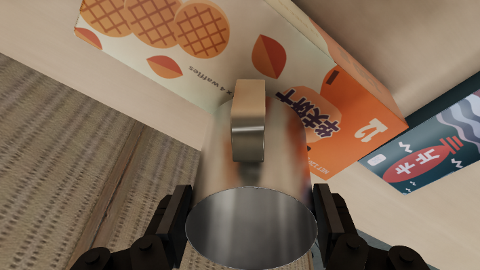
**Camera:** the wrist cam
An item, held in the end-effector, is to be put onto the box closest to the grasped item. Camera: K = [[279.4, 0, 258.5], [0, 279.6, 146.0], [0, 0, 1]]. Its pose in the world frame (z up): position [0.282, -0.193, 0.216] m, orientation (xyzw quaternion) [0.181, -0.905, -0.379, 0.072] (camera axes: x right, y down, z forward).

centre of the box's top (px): x=263, y=87
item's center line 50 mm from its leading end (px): x=253, y=189
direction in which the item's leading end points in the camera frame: [0.01, -0.59, 0.81]
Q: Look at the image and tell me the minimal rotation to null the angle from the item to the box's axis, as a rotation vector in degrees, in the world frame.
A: [-8, -4, 0]
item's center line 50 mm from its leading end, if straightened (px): x=253, y=198
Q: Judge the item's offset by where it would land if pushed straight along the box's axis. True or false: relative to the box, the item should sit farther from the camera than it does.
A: False
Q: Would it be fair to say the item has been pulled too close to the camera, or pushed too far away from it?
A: pushed
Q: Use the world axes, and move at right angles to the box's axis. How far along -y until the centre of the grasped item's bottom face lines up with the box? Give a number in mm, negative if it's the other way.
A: 32
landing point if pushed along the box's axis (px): x=255, y=123
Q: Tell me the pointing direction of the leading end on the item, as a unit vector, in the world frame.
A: [-0.07, 0.15, -0.99]
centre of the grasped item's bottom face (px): x=255, y=139
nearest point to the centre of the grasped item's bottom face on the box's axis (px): x=263, y=103
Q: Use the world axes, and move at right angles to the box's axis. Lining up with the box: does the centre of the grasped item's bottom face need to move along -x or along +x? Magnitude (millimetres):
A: +x, 7 mm
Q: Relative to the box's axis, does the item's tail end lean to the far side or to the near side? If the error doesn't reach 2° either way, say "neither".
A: near side
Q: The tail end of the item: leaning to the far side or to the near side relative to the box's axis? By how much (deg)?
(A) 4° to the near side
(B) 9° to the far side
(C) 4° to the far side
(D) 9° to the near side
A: D
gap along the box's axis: 18 mm
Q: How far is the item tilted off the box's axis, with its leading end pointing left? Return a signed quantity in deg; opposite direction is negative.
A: 0
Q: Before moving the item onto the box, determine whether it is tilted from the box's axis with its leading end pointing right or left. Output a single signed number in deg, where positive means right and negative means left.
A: 0
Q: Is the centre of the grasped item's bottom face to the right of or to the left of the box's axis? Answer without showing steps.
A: left
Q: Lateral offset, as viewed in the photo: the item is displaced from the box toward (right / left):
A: Left
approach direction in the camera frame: [0.01, -0.71, 0.70]
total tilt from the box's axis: 9°
